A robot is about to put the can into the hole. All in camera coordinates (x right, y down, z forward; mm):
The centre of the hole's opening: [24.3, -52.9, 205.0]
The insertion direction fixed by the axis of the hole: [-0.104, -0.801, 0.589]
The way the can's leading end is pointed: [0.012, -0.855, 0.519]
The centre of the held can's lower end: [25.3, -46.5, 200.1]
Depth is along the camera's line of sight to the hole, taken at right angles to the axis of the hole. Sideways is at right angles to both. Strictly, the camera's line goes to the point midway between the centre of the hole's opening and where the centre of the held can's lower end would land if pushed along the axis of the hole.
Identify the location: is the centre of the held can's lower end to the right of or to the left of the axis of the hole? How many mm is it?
Right, 0.2 mm
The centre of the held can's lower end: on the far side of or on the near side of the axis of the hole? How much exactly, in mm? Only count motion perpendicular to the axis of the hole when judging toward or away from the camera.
Near side, 0.1 mm
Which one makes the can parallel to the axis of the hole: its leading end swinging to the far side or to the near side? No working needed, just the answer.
Far side
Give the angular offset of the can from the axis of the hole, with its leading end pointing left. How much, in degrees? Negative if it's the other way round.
-8
